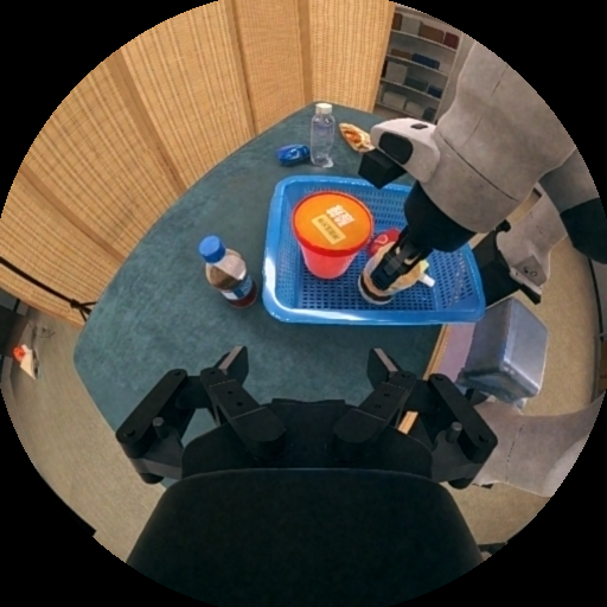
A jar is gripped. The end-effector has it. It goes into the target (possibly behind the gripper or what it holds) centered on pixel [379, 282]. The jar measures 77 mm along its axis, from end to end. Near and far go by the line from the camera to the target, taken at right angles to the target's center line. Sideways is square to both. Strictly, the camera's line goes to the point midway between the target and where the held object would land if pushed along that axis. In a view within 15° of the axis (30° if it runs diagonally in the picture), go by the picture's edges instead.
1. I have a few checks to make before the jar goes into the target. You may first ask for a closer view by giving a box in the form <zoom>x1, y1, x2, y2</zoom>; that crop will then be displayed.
<zoom>320, 230, 440, 350</zoom>
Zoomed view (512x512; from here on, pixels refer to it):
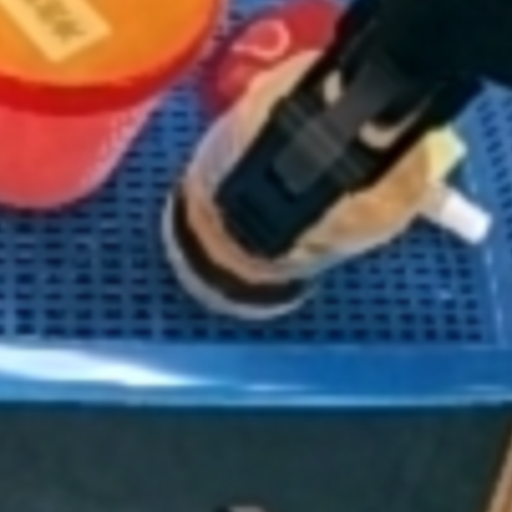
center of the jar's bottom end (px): x=258, y=203
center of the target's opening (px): x=253, y=225
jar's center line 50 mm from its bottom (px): x=321, y=160
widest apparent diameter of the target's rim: 160 px
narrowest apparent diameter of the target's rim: 137 px

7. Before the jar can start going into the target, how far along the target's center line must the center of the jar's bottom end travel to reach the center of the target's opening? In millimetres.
Hard to tell at this size: probably 8 to 46 mm. A closer look would settle it.
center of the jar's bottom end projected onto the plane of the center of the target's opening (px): x=248, y=218
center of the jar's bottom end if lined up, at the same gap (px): x=264, y=210

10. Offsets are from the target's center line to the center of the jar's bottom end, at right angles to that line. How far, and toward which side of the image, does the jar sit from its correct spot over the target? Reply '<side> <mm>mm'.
left 3.3mm

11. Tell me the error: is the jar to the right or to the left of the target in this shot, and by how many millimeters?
To the left, 3.3 millimeters

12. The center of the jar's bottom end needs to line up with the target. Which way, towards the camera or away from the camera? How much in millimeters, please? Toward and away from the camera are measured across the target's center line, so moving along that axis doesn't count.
Can't tell exactly from this view: probably between 3.0 mm towards and 8.0 mm away. I'd look again from closer, or from another side.

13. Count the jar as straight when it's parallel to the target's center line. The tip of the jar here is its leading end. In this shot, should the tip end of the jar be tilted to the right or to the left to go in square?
It should be tilted to the right.

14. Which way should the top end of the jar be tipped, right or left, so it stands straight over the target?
It should be tipped left.
